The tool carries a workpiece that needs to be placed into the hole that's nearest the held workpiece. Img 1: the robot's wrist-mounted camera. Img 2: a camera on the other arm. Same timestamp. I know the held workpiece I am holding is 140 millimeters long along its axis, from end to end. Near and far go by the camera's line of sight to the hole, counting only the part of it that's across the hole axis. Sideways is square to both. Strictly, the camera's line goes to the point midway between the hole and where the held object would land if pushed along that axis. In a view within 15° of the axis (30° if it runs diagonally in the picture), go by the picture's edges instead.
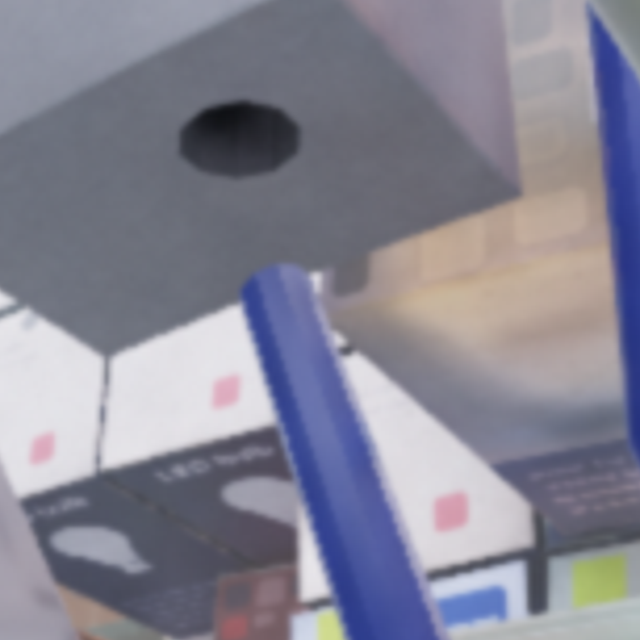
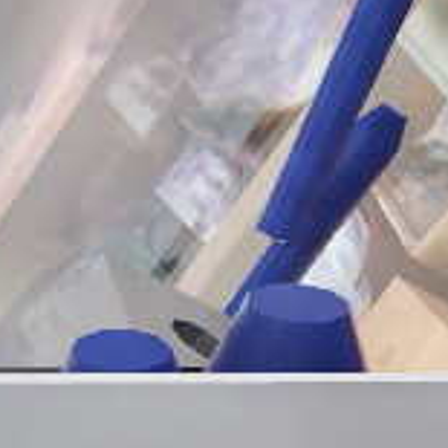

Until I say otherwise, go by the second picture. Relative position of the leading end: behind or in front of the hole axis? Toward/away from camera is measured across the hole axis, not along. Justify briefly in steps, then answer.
The second picture: leading end at (274, 238), hole at (203, 342)
The first picture: leading end at (275, 291), hole at (239, 140)
Let g be the gap along the axis, d the offset away from the second picture's camera, and s the offset to the right in the second picture
s ≈ -0.4 mm
In the second picture it looks 21.9 mm out along the axis: 0.96 g + 0.3 d = 21.9
In the first picture it looks 3.8 mm across the axis (right is positive): 0.99 d + 0.13 s = 3.8
Solving: g = 21.6 mm, d = 3.9 mm
So: Behind
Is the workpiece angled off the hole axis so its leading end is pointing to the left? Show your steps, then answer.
Leading end at (274, 238)
30 mm back along its center line: (349, 75)
If it were straight, that would be at (380, 89)
The difference has a component of 34.0 px to the left
At about 5.99 px/mm, that's 34.0 / 5.99 = 5.7 mm
Its tail end leans asin(5.7 / 30) = 11° that way, so its leading end points to the right
So: No
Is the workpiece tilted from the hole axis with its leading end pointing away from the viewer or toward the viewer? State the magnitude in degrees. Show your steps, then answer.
If it were straight, the workpiece would be seen about 78° from end-on
It's seen about 92° from end-on
Its tail end leans 92 - 78 = 14° away from the viewer, so its leading end points toward the viewer
So: Toward, 14°
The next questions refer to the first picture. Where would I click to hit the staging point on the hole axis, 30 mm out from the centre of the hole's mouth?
(239, 363)
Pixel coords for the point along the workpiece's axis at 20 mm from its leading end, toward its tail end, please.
(322, 426)
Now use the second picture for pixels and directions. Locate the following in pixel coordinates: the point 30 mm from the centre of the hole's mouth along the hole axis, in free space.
(302, 203)
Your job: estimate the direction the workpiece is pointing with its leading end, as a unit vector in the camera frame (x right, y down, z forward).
[-0.38, 0.91, 0.18]
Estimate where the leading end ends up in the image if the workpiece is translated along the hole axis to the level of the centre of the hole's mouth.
(205, 336)
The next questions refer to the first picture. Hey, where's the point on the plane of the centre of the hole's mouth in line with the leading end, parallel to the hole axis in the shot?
(274, 135)
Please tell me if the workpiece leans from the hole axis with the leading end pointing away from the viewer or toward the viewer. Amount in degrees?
Away, 13°
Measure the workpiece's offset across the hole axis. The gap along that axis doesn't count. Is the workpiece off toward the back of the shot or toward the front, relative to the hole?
Toward the front
